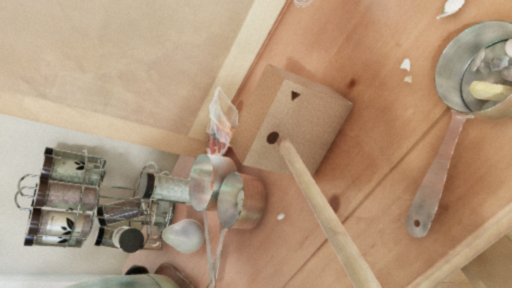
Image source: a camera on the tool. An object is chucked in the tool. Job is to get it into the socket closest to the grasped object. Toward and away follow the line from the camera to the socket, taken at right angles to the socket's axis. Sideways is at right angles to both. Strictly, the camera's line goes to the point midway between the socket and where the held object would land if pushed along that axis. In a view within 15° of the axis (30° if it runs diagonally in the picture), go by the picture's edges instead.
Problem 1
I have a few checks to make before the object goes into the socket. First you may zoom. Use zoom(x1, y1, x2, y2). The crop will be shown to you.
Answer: zoom(230, 90, 330, 190)
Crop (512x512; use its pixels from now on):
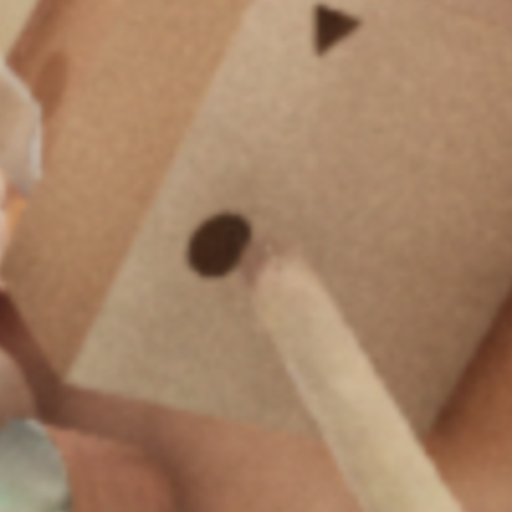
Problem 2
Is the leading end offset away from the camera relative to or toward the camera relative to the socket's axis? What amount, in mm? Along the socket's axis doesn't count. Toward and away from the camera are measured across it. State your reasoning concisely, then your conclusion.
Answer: Leading end at (265, 257), socket at (220, 245)
Gap along the axis ≈ 19.7 mm
Pushed straight in, it lands at (221, 205)
Its miss has a component of 29.9 px toward the camera
Scale that way ≈ 4.31 px/mm
Offset = 29.9 / 4.31 = 6.9 mm
So: toward, 6.9 mm
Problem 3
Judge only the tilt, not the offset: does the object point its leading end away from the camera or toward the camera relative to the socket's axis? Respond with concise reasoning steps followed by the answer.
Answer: Leading end at (265, 257)
50 mm back along its center line: (347, 401)
If it were straight, that would be at (396, 414)
The difference has a component of 37.4 px toward the camera
At about 4.68 px/mm, that's 37.4 / 4.68 = 8.0 mm
Its back end leans asin(8.0 / 50) = 9° that way, so its leading end points away from the camera
So: away
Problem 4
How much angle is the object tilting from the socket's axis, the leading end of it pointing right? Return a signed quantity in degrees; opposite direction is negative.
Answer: 5
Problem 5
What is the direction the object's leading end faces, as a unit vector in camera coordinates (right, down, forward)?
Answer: [-0.19, -0.45, 0.87]
